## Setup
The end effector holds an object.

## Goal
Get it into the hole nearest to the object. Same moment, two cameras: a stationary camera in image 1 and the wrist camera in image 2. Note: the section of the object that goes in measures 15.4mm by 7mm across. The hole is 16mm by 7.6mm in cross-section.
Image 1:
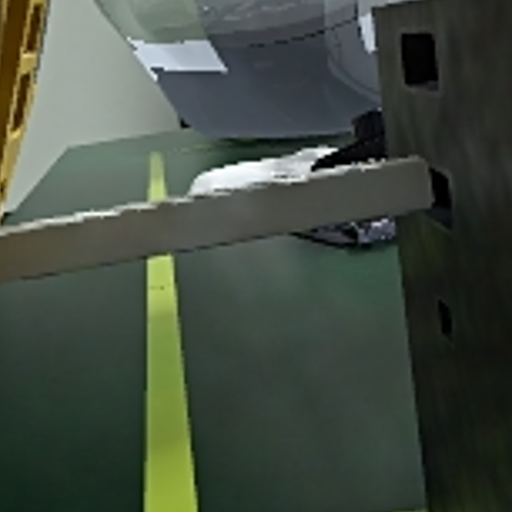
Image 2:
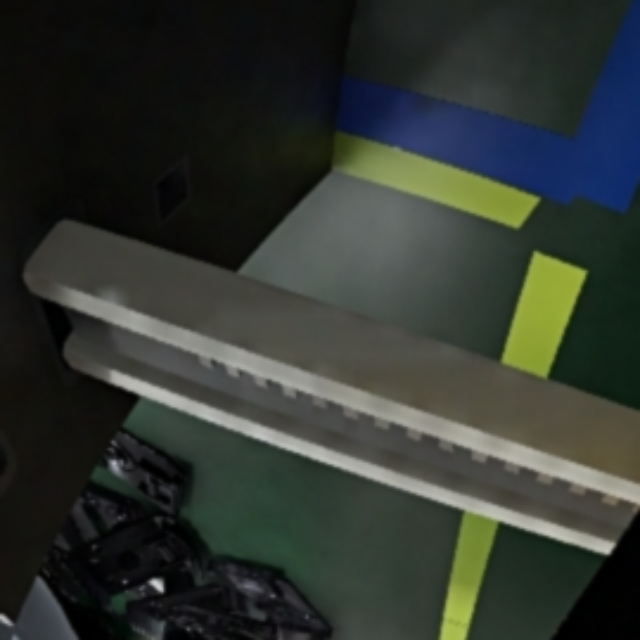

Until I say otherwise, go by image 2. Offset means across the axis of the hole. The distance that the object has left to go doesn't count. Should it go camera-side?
No.
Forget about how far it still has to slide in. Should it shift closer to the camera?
No
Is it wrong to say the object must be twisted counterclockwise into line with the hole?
Yes
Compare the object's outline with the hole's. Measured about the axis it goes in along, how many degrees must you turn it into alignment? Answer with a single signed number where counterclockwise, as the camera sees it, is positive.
-8 degrees
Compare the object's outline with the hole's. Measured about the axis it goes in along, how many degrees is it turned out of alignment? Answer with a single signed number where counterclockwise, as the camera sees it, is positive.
+8 degrees
